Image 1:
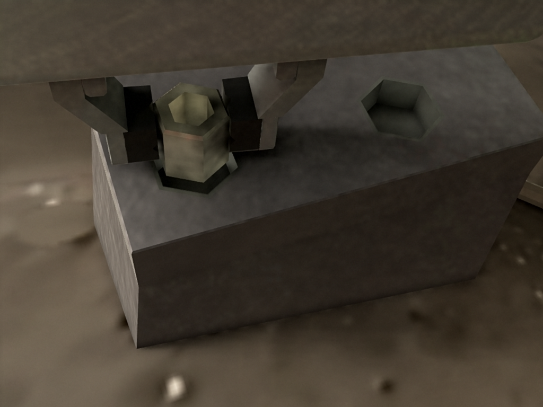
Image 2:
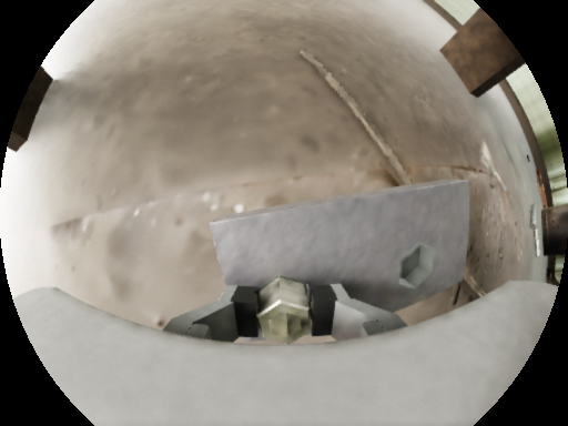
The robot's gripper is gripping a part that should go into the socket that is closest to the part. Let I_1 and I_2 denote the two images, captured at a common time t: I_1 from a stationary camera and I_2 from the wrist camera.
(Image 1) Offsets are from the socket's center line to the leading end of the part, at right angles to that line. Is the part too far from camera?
Yes
